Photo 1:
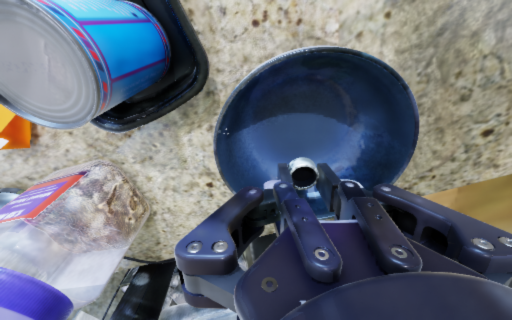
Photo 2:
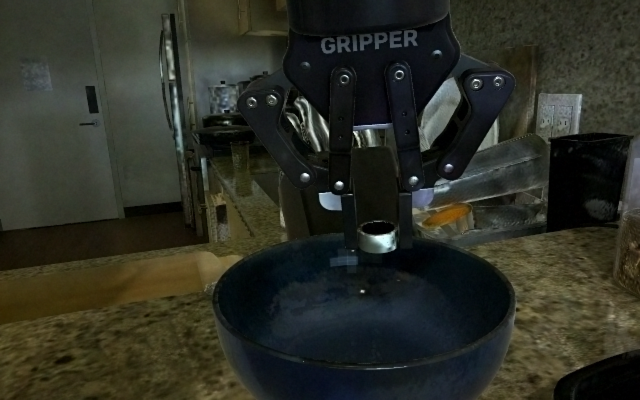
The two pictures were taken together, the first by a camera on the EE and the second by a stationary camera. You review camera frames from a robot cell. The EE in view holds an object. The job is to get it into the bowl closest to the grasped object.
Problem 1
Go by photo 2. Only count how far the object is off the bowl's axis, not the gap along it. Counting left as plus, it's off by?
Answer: -11.6 mm
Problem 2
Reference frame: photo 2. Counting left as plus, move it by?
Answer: 11.6 mm
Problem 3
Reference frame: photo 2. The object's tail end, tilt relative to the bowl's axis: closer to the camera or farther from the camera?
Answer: Closer
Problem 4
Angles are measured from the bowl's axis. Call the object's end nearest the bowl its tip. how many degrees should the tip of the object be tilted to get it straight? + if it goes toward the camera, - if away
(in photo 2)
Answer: +5°
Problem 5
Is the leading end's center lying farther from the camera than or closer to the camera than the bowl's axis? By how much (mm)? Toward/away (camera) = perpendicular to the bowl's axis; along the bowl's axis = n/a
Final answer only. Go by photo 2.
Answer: Closer, 3.2 mm
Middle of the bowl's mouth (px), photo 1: (310, 157)
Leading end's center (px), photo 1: (301, 170)
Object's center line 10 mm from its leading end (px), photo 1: (303, 176)
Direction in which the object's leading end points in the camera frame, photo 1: [0.01, -0.49, 0.87]
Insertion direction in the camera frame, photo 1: [0.05, -0.56, 0.82]
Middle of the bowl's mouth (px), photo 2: (359, 278)
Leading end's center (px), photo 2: (378, 244)
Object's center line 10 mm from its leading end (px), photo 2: (377, 229)
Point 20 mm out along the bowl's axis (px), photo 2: (359, 247)
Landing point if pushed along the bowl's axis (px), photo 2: (378, 280)
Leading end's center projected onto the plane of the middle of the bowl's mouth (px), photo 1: (297, 154)
